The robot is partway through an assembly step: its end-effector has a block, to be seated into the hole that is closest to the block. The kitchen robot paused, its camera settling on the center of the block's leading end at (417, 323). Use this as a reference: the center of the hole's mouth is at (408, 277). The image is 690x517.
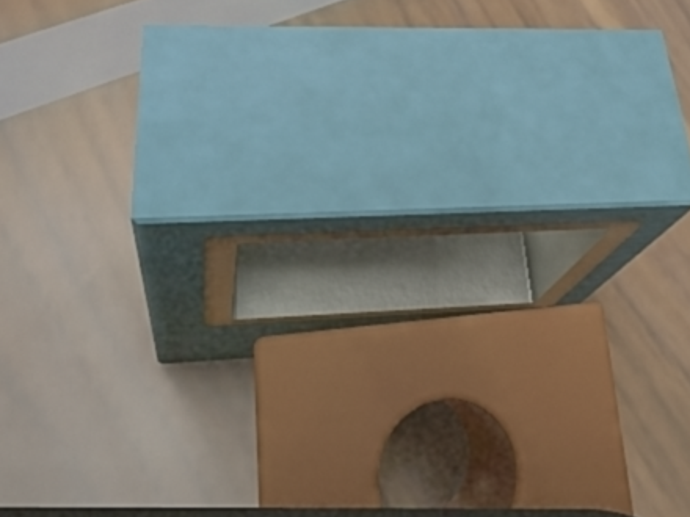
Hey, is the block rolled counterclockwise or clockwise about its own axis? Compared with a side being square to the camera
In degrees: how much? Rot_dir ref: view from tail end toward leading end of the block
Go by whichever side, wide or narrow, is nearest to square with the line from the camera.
Clockwise, 8°

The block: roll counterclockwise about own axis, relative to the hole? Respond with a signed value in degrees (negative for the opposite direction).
3

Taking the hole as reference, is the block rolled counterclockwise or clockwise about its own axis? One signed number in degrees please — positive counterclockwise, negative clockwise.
3

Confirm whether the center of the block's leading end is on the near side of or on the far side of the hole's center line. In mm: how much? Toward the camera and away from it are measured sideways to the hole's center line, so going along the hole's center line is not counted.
Far side, 0.6 mm

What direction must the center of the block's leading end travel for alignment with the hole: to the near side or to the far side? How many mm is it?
Near side, 0.6 mm

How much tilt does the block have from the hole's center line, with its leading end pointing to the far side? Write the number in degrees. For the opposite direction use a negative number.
-11
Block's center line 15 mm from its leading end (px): (425, 421)
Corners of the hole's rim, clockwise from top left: (236, 243), (611, 228), (535, 302), (230, 319)
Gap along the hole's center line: 7.7 mm
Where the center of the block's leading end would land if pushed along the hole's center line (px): (413, 277)
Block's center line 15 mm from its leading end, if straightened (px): (425, 420)
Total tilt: 11°
